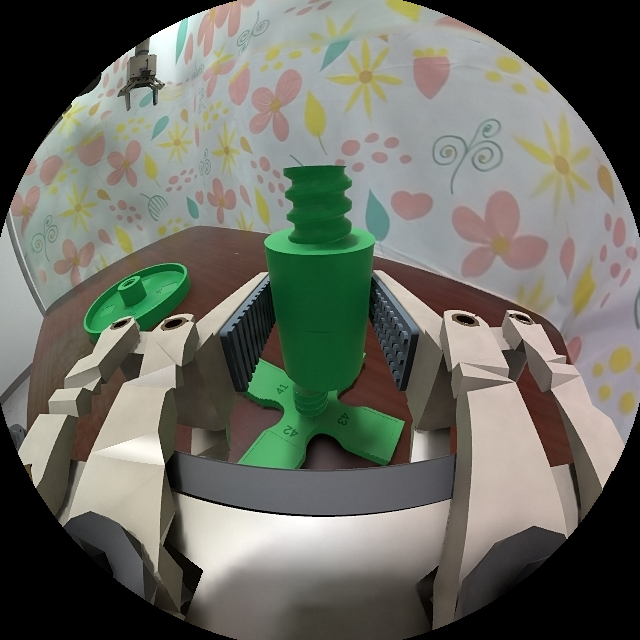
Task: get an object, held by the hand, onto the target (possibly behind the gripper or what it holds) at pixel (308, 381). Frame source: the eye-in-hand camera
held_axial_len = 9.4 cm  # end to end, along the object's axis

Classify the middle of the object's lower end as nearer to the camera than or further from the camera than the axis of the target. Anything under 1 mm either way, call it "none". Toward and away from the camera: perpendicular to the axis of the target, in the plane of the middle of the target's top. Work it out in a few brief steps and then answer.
Leading end at [323, 360], target at [308, 381]
Gap along the axis ≈ 22.9 mm
Pushed straight on, it lands at [323, 384]
Its miss has a component of 3.5 px nearer to the camera
Scale that way ≈ 1.29 px/mm
Offset = 3.5 / 1.29 = 2.7 mm
Final answer: nearer

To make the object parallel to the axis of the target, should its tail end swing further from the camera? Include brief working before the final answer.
If it were straight, the object would be seen about 42° from end-on
It's seen about 43° from end-on
Its tail end leans 43 - 42 = 1° further from the camera, so its leading end points nearer to the camera
Final answer: no

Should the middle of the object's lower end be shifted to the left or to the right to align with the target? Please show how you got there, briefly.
Leading end at [323, 360], target at [308, 381]
Gap along the axis ≈ 22.9 mm
Pushed straight on, it lands at [323, 384]
Its miss has a component of 14.4 px to the right
Scale that way ≈ 1.61 px/mm
Offset = 14.4 / 1.61 = 8.9 mm
Final answer: left

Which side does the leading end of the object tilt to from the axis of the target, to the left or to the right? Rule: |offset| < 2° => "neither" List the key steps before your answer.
Leading end at [323, 360]
50 mm back along its center line: [320, 275]
If it were straight, that would be at [322, 277]
The difference has a component of 1.8 px to the left
At about 2.44 px/mm, that's 1.8 / 2.44 = 0.7 mm
Its tail end leans asin(0.7 / 50) = 1° that way, so its leading end points to the right
Final answer: neither
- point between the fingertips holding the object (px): [321, 292]
